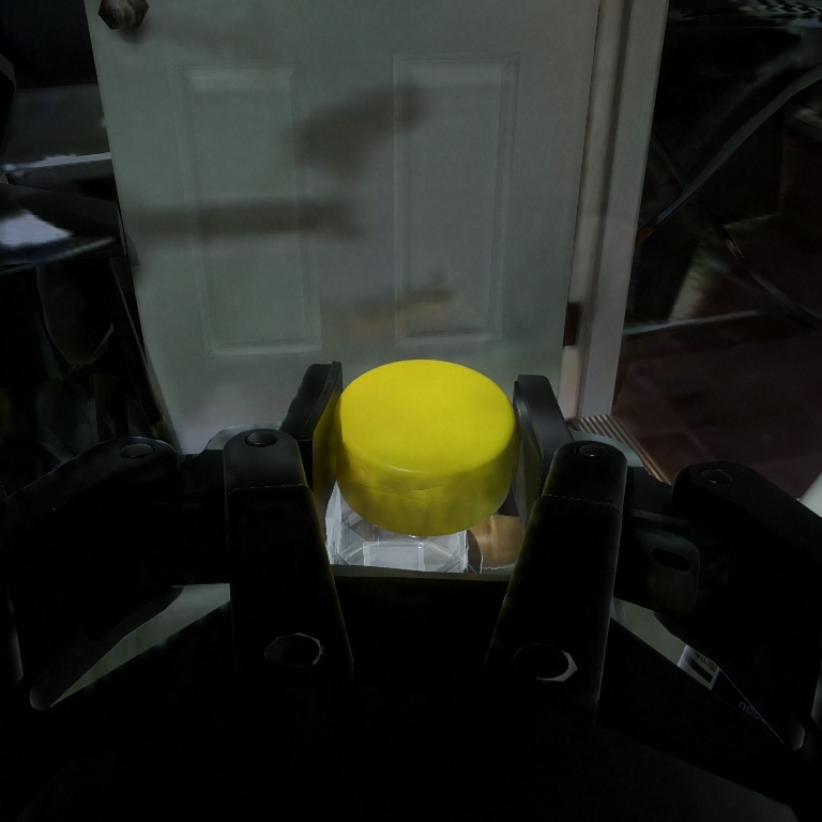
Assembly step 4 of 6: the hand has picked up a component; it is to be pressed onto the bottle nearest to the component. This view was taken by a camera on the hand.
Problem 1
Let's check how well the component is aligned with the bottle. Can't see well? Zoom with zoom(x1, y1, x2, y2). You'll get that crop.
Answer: zoom(230, 310, 570, 650)
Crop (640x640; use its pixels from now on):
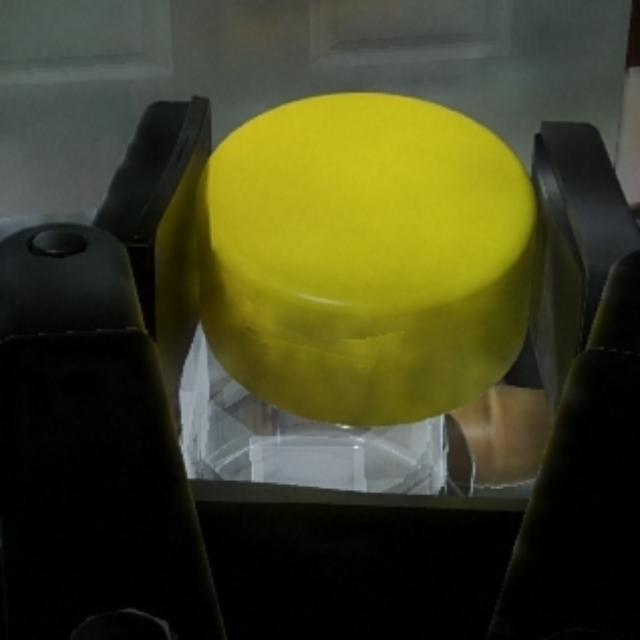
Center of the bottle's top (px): [313, 357]
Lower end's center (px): [363, 308]
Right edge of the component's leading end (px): [528, 309]
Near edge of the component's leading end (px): [365, 430]
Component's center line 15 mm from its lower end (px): [366, 197]
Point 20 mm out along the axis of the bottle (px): [312, 198]
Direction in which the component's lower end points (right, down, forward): [-0.01, 0.78, 0.63]
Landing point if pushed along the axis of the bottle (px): [363, 339]
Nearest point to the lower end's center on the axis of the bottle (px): [313, 326]
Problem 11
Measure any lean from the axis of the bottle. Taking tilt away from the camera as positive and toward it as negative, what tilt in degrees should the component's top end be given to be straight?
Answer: +6°
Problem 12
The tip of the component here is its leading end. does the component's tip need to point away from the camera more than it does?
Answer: no
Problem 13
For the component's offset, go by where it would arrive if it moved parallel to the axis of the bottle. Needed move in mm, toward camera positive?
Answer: 3 mm
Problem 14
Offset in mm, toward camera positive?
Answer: -3 mm
